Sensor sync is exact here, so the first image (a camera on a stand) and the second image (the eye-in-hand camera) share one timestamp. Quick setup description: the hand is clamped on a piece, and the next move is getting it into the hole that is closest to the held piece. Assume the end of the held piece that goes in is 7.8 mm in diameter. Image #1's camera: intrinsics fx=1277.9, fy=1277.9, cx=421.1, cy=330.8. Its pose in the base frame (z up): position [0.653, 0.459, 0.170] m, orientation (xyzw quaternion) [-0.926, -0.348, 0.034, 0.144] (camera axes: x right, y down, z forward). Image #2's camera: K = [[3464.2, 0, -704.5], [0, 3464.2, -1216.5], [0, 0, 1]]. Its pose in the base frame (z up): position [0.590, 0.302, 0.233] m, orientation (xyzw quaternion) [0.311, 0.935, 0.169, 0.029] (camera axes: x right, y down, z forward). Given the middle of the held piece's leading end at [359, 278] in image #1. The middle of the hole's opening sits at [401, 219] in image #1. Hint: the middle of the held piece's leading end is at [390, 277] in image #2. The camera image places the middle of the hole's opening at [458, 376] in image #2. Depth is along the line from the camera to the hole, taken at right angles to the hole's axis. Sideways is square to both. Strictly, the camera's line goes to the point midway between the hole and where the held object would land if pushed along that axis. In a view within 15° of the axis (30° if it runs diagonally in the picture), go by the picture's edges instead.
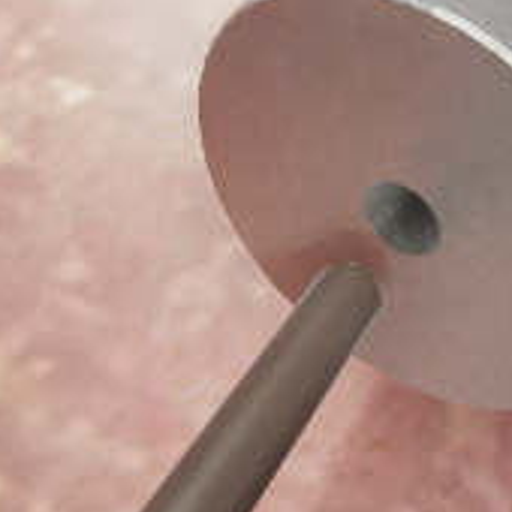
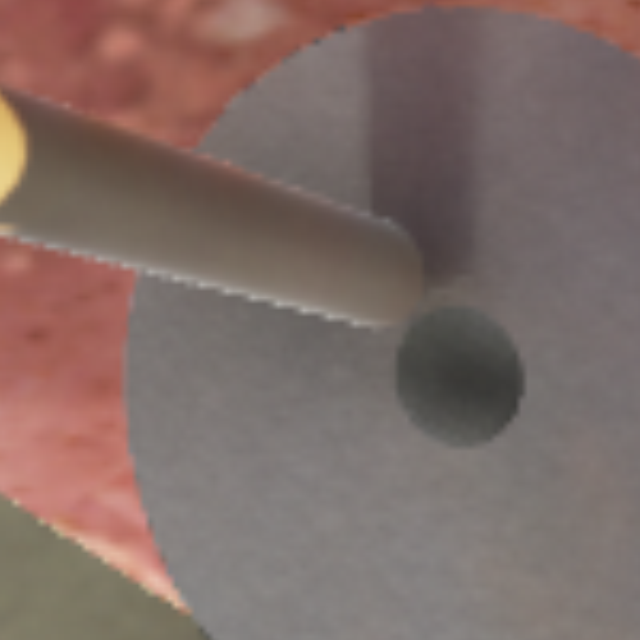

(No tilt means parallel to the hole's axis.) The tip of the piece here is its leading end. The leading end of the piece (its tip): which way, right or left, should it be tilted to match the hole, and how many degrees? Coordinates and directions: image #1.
Right, 5.4°
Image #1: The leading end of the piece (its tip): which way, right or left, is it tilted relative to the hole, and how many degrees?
Left, 5.4°
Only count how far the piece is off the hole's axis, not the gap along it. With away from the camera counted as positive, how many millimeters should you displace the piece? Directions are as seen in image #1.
-6 mm
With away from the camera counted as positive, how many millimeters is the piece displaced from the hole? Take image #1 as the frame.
6 mm
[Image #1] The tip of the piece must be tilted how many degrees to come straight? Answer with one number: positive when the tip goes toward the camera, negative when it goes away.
+4.4°
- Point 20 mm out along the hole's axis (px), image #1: [279, 352]
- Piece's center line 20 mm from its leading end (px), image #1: [258, 422]
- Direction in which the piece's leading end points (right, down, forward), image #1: [0.41, -0.65, 0.64]
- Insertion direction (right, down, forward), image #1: [0.52, -0.63, 0.58]
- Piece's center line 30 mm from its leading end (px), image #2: [155, 204]
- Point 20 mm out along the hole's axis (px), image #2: [326, 298]
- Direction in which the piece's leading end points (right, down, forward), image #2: [0.68, 0.41, 0.61]
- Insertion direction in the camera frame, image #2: [0.61, 0.52, 0.60]
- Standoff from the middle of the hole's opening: 4 mm
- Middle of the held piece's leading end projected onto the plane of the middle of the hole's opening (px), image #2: [418, 294]
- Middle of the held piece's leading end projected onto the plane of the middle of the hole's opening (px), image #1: [383, 252]
